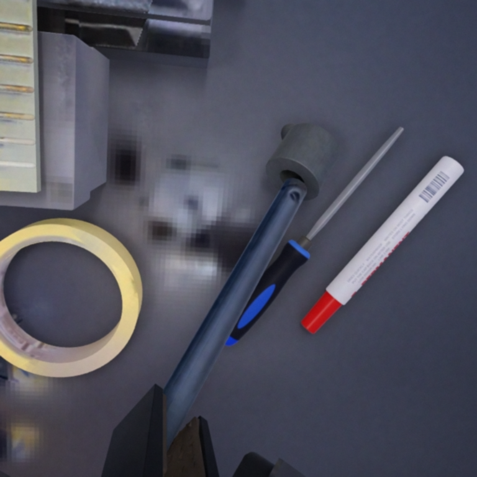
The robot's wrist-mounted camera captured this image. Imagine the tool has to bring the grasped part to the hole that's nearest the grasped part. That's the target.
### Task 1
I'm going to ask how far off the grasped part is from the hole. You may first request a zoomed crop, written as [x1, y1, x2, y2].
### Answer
[220, 140, 350, 270]
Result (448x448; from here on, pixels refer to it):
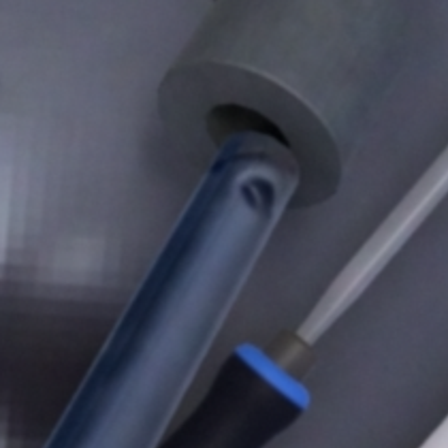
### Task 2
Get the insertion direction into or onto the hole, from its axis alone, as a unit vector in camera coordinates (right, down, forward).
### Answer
[0.49, -0.76, 0.43]
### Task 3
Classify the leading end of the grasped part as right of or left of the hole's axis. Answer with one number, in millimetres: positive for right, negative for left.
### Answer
4
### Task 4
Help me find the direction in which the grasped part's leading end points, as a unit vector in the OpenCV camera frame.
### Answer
[0.44, -0.72, 0.54]
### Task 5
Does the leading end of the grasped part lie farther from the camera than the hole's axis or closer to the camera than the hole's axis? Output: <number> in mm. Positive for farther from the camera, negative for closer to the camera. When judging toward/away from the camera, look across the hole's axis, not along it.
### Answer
3
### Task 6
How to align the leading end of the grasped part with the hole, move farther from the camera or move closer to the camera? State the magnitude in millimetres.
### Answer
closer, 3 mm
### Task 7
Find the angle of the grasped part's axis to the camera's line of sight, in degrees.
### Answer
49 degrees
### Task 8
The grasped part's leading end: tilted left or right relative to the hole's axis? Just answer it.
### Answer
left
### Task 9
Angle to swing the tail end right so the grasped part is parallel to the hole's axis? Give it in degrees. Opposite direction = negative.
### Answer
-2
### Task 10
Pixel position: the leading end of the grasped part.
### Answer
[260, 163]
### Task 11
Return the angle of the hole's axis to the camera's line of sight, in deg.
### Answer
55 degrees
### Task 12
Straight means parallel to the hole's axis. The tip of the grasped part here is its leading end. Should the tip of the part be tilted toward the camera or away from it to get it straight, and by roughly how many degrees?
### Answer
Toward the camera, 7°
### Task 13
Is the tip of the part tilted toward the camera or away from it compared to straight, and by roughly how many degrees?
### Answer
Away from the camera, 7°
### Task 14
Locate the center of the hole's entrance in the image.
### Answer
[247, 138]
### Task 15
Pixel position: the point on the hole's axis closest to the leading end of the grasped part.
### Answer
[244, 142]
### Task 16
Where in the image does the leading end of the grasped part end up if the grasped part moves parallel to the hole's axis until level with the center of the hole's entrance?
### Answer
[262, 158]
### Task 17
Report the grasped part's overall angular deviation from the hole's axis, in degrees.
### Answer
8 degrees
